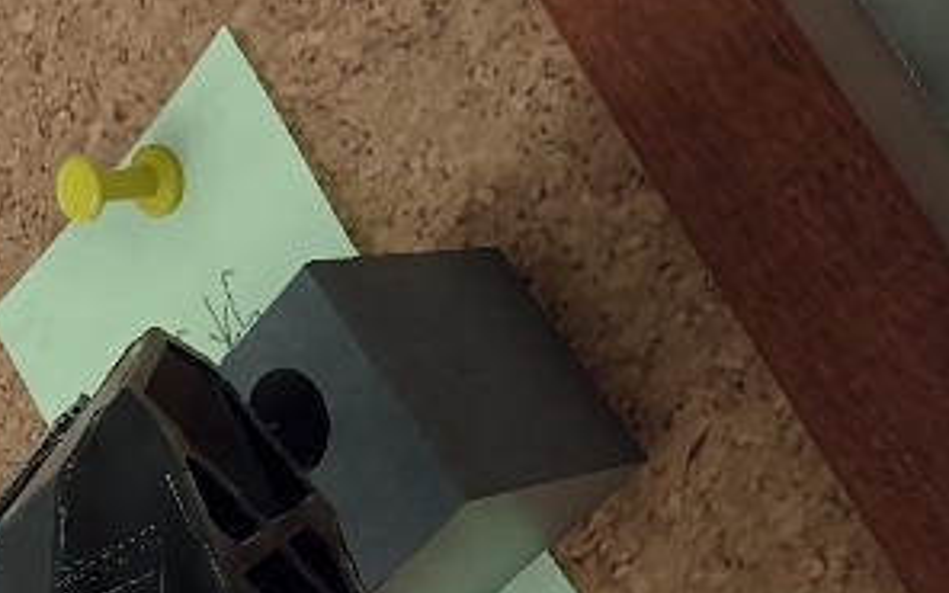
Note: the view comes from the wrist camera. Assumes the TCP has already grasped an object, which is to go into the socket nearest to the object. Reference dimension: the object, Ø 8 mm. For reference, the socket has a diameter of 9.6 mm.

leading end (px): (278, 424)
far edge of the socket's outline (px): (247, 429)
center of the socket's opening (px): (287, 423)
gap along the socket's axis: 1.0 mm
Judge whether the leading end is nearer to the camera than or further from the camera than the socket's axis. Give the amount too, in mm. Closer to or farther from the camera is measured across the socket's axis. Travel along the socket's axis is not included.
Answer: 0.2 mm further
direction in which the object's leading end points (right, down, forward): [0.57, -0.15, 0.81]
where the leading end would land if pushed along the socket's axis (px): (285, 423)
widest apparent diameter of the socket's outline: 111 px
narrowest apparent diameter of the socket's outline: 82 px
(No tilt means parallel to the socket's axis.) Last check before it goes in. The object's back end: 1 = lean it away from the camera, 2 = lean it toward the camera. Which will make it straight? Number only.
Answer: 1
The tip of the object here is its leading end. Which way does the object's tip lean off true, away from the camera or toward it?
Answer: Away
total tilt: 9.7 degrees
